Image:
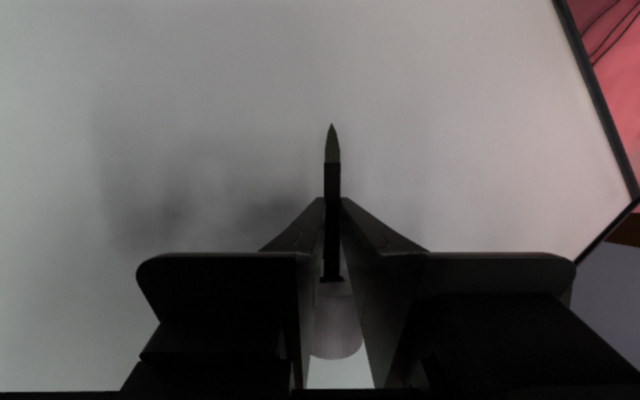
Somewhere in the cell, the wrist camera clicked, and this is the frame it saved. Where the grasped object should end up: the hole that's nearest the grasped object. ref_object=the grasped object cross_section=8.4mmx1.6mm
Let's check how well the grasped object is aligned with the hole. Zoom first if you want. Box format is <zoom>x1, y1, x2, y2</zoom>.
<zoom>280, 200, 380, 300</zoom>
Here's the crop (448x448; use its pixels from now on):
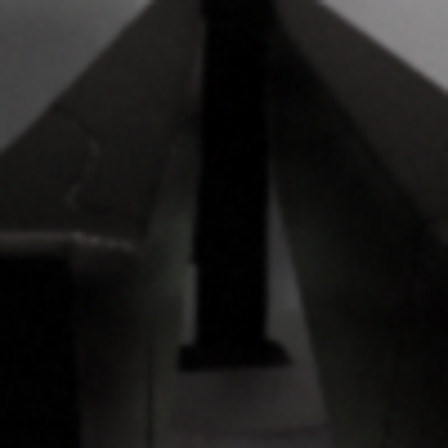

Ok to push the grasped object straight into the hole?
Not yet. Roll the grasped object 18° counterclockwise, as seen from its back end. Then slide it straight in.

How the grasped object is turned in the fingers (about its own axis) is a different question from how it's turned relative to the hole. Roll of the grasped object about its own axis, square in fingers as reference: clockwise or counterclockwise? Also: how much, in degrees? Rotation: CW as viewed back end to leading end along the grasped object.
Hard to tell from this view: somewhere between 12° clockwise and 18° counterclockwise. A closer look or another angle would help.
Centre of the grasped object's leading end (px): (230, 349)
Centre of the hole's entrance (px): (229, 355)
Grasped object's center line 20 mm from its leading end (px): (232, 181)
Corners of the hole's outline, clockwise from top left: (165, 345), (277, 339), (296, 365), (177, 372)
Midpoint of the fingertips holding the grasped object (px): (221, 30)
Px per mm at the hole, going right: 8.5
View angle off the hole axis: 66°
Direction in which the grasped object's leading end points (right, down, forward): [-0.01, 1.00, 0.07]

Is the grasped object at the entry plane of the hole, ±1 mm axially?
Yes
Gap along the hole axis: 1 mm
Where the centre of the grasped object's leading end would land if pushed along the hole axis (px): (230, 355)
